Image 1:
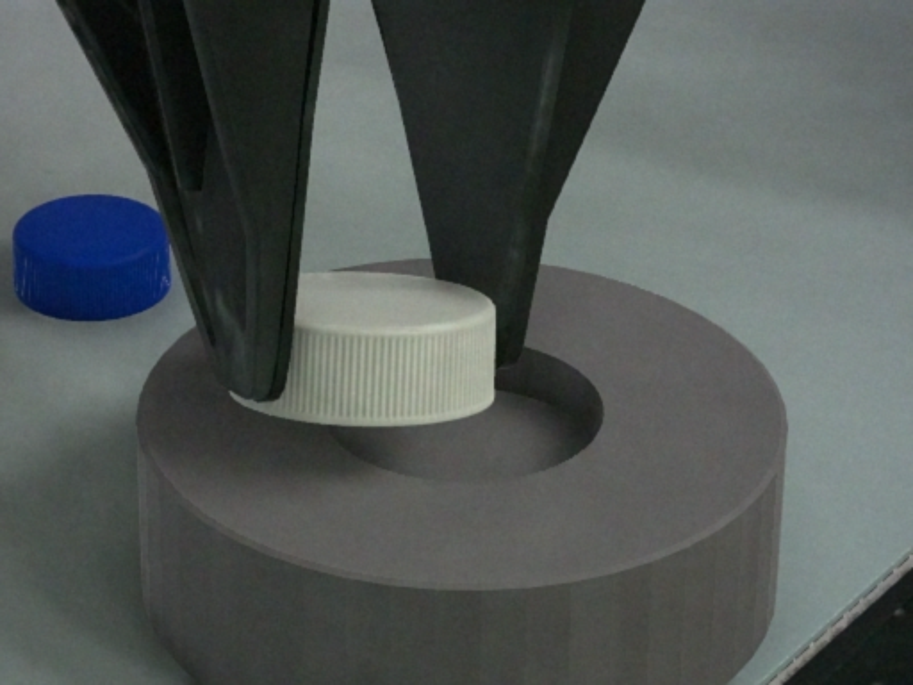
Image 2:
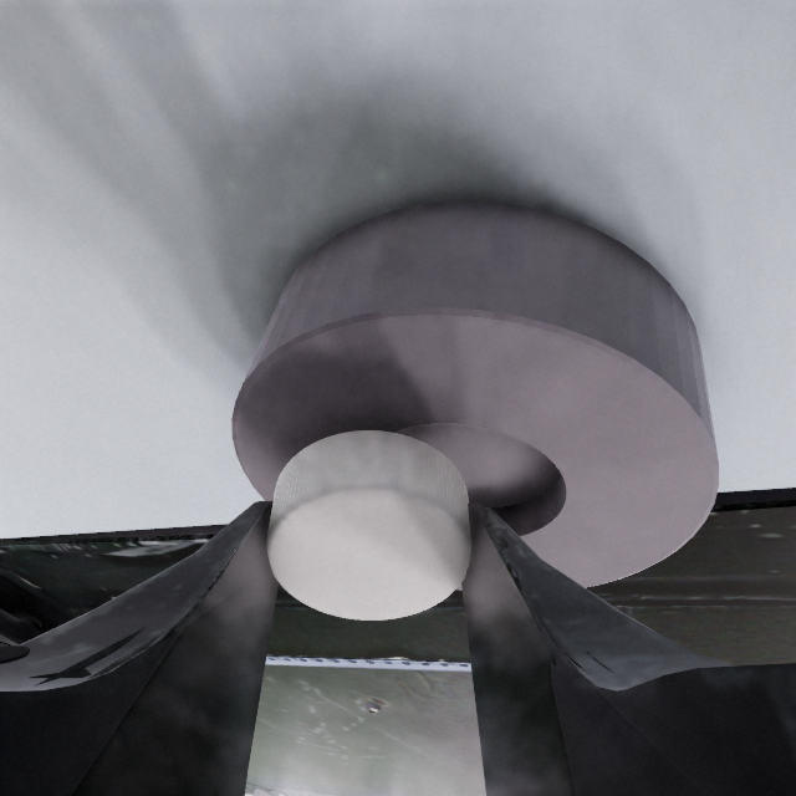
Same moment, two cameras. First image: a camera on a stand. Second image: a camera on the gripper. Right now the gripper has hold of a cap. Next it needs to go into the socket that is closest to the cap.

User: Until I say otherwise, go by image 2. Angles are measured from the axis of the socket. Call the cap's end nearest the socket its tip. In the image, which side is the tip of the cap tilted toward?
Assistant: Left
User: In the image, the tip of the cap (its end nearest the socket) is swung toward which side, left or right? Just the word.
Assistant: left
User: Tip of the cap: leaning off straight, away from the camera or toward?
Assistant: Away
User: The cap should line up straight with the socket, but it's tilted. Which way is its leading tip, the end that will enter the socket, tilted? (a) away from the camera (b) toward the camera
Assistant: a
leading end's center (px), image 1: (361, 393)
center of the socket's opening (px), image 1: (462, 408)
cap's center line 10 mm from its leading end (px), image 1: (363, 333)
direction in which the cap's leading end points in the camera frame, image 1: [-0.04, 0.97, 0.23]
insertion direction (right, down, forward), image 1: [-0.01, 0.87, 0.49]
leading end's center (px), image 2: (371, 504)
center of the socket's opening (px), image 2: (460, 488)
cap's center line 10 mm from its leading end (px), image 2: (370, 538)
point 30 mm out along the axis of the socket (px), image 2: (443, 613)
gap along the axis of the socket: 8.1 mm
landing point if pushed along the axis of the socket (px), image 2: (378, 474)
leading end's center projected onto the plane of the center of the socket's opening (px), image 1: (361, 436)
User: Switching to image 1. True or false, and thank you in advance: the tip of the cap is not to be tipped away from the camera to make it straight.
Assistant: False
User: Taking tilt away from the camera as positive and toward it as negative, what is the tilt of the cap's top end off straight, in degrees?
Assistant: +16.3°
